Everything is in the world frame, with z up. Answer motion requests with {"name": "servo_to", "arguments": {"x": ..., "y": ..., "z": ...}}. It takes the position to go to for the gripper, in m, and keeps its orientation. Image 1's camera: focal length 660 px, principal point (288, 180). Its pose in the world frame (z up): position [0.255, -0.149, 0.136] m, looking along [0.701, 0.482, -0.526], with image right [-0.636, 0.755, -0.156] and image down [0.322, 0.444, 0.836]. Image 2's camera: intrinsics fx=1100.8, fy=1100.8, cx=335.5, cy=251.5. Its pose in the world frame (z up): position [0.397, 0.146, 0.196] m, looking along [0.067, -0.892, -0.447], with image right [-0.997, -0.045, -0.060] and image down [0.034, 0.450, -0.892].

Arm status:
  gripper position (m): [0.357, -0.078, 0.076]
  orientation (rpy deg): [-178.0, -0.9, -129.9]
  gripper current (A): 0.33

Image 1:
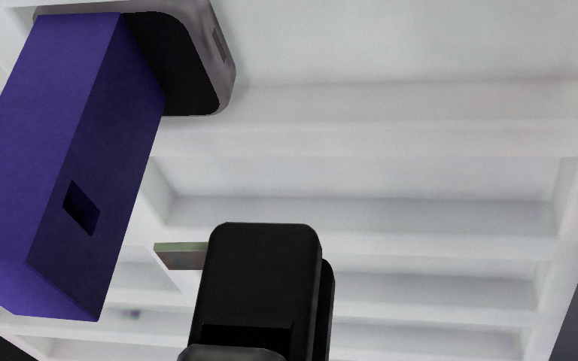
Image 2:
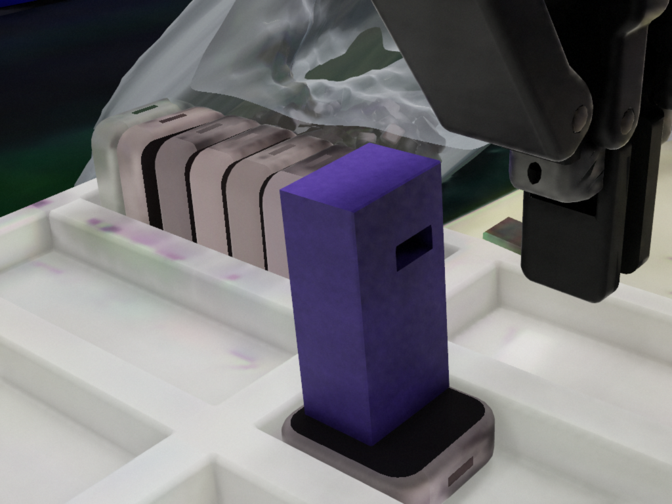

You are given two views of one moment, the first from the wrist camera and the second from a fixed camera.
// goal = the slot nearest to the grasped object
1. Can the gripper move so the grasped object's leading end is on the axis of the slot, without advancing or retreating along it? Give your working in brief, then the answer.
Now at [0.357, -0.078, 0.076]
Move by [0.001, 0.001, -0.012]
x: 0.357 + 0.001 = 0.358
y: -0.078 + 0.001 = -0.077
z: 0.076 - 0.012 = 0.064
Answer: {"name": "servo_to", "arguments": {"x": 0.358, "y": -0.077, "z": 0.064}}
